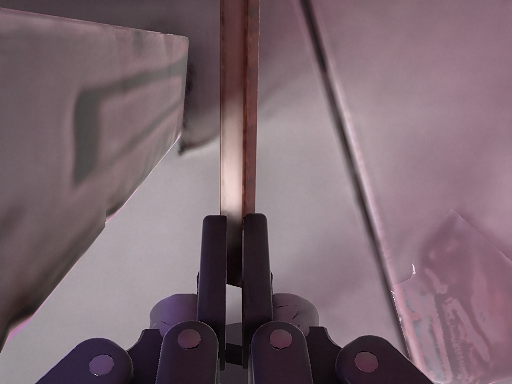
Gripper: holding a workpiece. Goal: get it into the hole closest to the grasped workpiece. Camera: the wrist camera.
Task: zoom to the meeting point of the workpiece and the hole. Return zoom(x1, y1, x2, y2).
zoom(120, 134, 370, 384)
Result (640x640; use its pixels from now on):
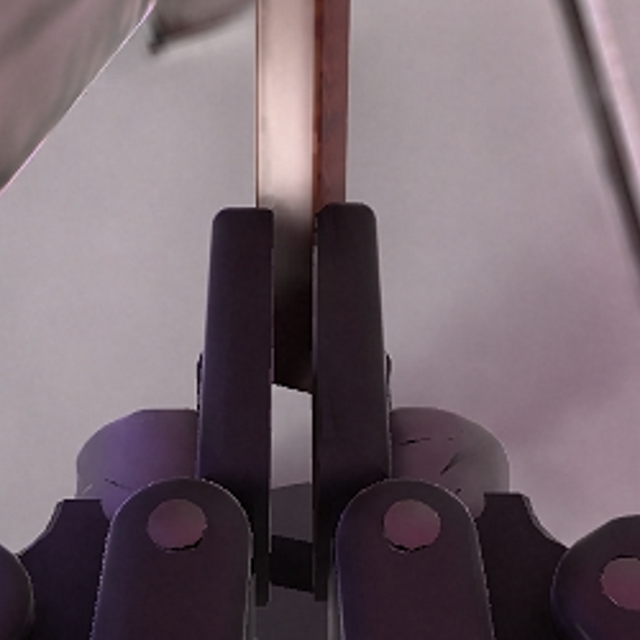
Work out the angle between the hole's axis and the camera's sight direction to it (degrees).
44.8°
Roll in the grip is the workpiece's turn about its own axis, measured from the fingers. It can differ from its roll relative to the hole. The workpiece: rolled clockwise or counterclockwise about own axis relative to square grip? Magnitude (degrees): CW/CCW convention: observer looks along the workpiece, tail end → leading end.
clockwise, 26.8°
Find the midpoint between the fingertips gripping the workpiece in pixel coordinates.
(292, 268)
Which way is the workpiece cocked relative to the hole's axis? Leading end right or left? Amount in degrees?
right, 12.6°
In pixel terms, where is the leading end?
(299, 374)
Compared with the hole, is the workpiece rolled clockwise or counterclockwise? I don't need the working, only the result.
clockwise
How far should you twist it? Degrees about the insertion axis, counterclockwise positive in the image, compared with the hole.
+22.1
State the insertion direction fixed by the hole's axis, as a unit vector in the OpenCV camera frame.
[-0.22, 0.84, 0.50]
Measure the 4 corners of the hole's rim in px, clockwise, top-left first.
(269, 533), (334, 547), (329, 596), (262, 582)
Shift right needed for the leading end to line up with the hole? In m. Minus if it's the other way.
0.0061
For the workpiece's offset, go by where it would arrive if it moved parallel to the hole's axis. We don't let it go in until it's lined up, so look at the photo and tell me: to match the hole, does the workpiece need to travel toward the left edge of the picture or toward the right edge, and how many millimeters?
Toward the right edge, 6.1 mm
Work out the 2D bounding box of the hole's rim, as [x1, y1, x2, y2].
[262, 533, 334, 596]
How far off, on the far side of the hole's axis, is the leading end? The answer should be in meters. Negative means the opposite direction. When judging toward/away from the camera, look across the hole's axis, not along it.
-0.0037
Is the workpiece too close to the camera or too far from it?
Too close
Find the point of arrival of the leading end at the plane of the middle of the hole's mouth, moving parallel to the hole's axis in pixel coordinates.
(247, 572)
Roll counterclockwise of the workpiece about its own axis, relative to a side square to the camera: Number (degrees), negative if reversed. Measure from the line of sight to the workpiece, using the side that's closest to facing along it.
-26.0
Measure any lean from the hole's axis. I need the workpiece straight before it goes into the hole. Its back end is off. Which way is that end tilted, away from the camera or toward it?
Away from the camera.
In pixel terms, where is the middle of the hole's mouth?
(299, 564)
